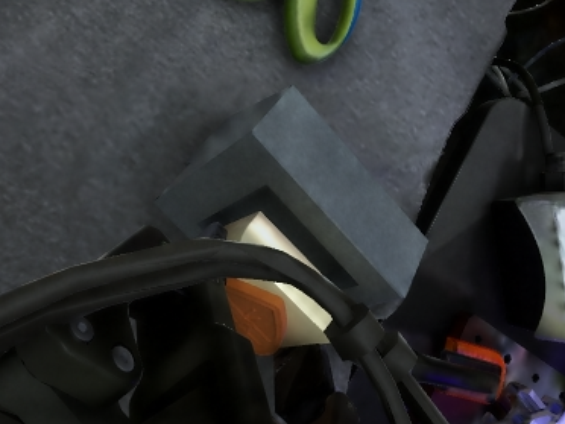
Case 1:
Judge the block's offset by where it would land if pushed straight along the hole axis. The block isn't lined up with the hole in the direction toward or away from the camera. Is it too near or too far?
Too far

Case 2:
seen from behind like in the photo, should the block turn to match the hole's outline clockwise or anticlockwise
anticlockwise

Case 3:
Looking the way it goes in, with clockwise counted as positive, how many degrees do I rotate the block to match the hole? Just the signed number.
-3.2

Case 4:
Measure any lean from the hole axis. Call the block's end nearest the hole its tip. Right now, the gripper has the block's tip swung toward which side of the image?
Left

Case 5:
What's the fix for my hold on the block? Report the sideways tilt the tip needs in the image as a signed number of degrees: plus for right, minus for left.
4.0°

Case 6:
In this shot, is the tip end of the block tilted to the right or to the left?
It's tilted to the left.
